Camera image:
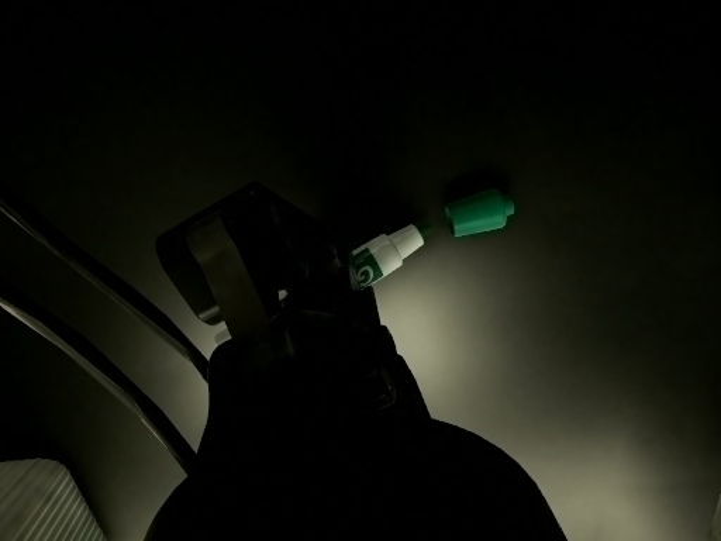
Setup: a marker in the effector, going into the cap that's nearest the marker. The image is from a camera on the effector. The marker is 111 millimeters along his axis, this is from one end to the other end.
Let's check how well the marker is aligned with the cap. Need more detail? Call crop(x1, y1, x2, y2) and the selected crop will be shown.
crop(340, 190, 490, 340)
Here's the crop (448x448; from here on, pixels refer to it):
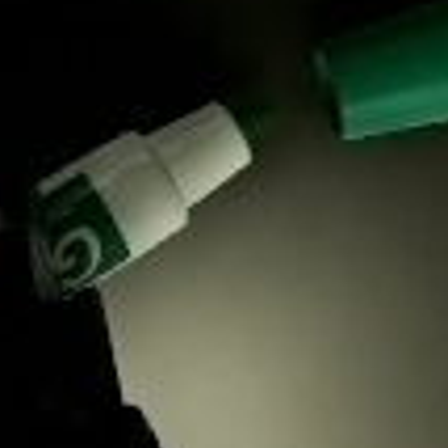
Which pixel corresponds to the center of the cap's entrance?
(328, 92)
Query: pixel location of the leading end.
(269, 108)
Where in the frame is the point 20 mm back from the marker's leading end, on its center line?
(163, 174)
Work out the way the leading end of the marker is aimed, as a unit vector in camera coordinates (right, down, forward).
[0.85, -0.52, 0.07]
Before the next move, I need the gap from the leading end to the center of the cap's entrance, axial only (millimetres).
9.2
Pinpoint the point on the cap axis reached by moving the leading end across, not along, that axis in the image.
(271, 108)
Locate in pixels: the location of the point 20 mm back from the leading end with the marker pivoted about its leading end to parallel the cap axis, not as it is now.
(148, 141)
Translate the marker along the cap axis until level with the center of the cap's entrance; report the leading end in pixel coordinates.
(326, 93)
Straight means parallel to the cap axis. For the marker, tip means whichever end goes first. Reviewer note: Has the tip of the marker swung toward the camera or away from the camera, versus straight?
The tip has swung 10° away from the camera.
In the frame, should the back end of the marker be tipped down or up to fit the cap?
up
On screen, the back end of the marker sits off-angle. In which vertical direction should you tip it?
Up
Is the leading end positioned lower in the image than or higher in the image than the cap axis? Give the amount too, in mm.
0.0 mm
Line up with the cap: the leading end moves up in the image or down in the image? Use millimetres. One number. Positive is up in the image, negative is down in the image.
0.0
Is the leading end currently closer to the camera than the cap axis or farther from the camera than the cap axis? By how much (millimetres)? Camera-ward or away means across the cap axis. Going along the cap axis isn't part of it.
Unclear from this view: probably between 12.0 mm closer and 6.0 mm farther. I'd look again from closer, or from another side.
